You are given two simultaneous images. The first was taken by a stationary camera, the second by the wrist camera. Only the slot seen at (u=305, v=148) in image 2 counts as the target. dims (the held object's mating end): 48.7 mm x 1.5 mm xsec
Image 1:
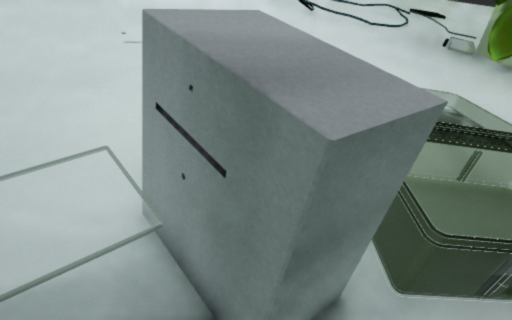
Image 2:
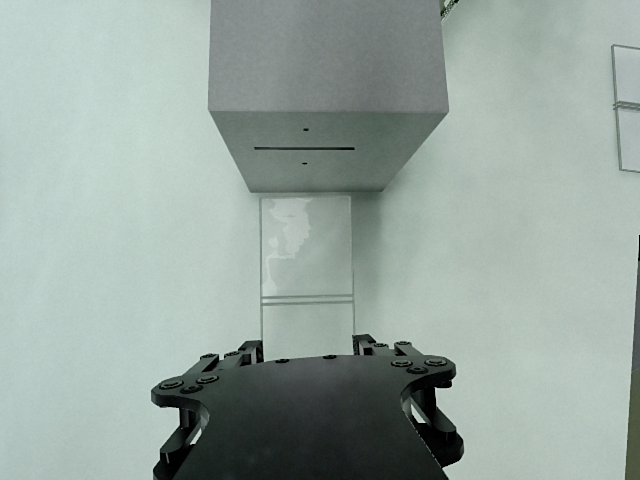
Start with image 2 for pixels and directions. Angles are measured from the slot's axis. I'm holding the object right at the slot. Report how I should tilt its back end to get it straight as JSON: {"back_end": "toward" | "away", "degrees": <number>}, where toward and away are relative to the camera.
{"back_end": "toward", "degrees": 4.9}
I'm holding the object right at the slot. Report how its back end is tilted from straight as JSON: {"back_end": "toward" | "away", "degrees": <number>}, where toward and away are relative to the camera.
{"back_end": "away", "degrees": 4.9}
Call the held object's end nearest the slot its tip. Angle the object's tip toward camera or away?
away
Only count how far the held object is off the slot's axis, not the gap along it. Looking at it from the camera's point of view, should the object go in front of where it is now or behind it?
front
